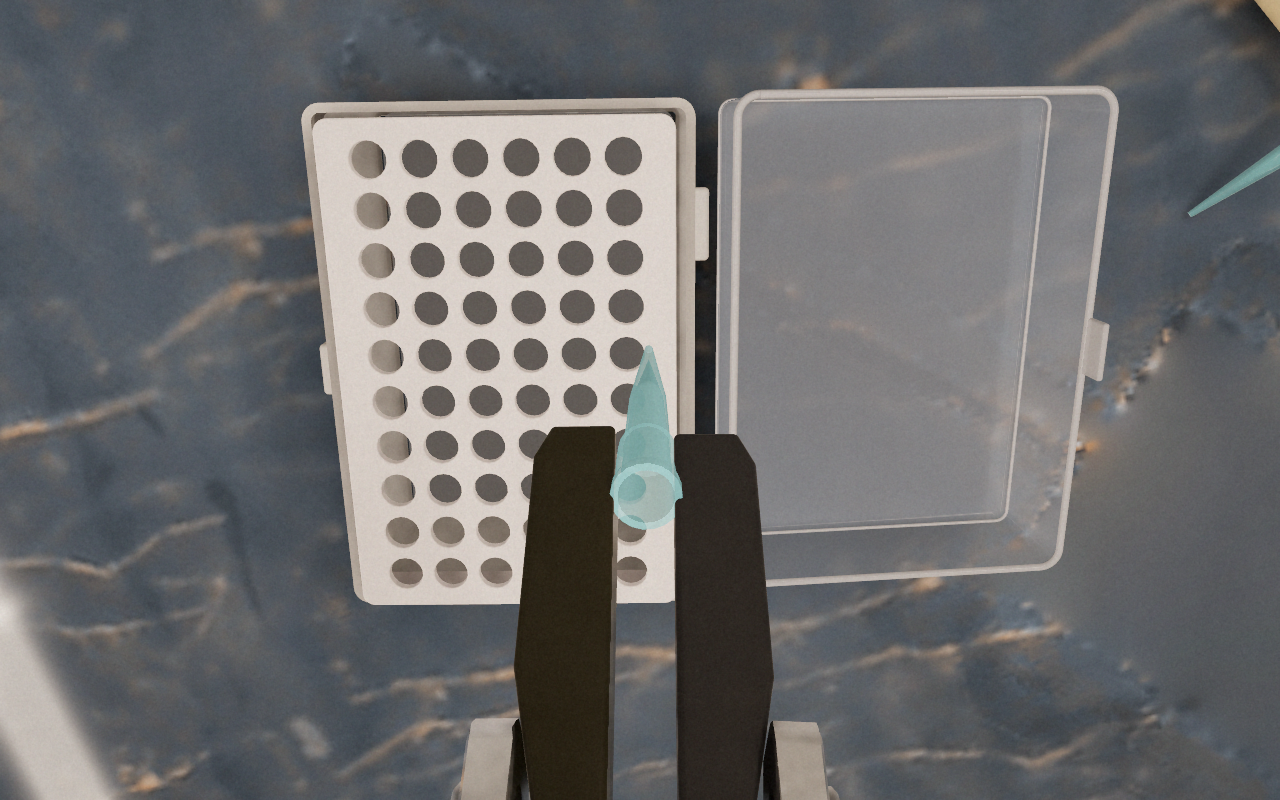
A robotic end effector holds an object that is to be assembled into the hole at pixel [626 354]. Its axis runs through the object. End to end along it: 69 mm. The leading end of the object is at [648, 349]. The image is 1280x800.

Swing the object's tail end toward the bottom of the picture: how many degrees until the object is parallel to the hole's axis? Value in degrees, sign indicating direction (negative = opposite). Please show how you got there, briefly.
Leading end at [648, 349]
50 mm back along its center line: [647, 440]
If it were straight, that would be at [648, 430]
The difference has a component of 10.0 px toward the bottom of the picture
At about 6.42 px/mm, that's 10.0 / 6.42 = 1.6 mm
Its tail end leans asin(1.6 / 50) = 2° that way, so its leading end points toward the top of the picture
=> -2

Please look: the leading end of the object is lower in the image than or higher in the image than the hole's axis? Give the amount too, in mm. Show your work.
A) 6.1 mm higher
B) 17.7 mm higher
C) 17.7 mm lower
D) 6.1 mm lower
Leading end at [648, 349], hole at [626, 354]
Gap along the axis ≈ 19.6 mm
Pushed straight in, it lands at [648, 327]
Its miss has a component of 27.3 px toward the top of the picture
Scale that way ≈ 4.47 px/mm
Offset = 27.3 / 4.47 = 6.1 mm
=> A
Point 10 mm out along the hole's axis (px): [625, 366]
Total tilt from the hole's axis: 2 deg
